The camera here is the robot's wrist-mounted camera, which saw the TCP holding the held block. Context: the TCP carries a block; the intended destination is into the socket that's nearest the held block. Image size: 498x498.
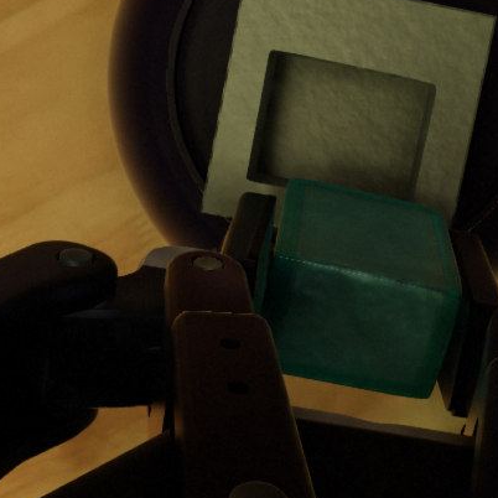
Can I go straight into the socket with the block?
No. Swing the block's tail end 16 deg toward the top of the picture, pivoting on its leading end. Shift the block 2.8 mm left and 23.2 mm toward the top of the picture. Then guide it straight in.
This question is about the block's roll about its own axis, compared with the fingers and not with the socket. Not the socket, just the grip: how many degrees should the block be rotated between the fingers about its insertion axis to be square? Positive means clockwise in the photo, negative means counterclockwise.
-2°
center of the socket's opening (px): (341, 131)
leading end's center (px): (353, 243)
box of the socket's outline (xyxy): [244, 48, 438, 213]
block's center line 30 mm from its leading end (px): (355, 317)
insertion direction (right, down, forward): [-0.01, -0.08, 1.00]
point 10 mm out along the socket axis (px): (340, 133)
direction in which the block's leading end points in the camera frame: [-0.02, -0.34, 0.94]
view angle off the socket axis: 3 deg
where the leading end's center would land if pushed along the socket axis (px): (353, 231)
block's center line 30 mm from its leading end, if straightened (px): (353, 273)
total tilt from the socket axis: 16 deg
